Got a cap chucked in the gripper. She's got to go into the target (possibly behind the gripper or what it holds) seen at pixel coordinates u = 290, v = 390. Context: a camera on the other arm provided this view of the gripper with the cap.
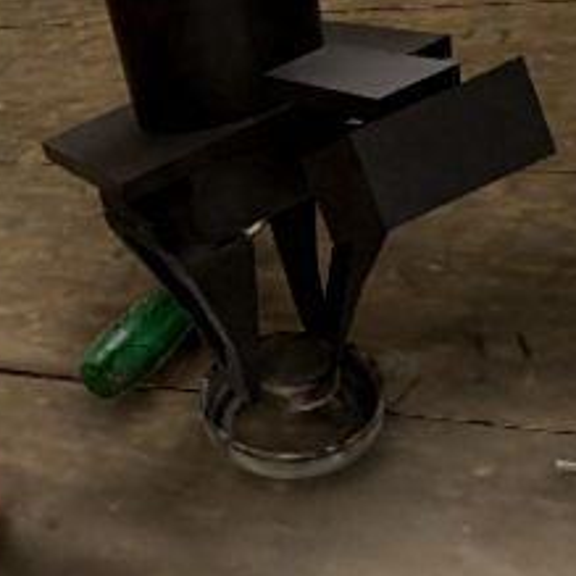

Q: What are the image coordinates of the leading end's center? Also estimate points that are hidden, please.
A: (292, 382)
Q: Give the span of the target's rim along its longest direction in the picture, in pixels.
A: 175 px
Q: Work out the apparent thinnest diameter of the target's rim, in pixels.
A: 119 px
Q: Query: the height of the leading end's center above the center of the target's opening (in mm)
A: 3 mm
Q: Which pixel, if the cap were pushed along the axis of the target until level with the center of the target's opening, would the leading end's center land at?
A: (292, 388)
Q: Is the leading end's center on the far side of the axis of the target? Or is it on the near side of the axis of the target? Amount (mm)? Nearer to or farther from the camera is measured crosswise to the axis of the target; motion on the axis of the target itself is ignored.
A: far side, 1 mm
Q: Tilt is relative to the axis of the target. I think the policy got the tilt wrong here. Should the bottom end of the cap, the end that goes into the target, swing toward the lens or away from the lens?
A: away
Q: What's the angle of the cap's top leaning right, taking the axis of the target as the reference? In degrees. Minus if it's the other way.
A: -3
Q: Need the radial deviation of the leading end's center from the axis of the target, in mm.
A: 1 mm
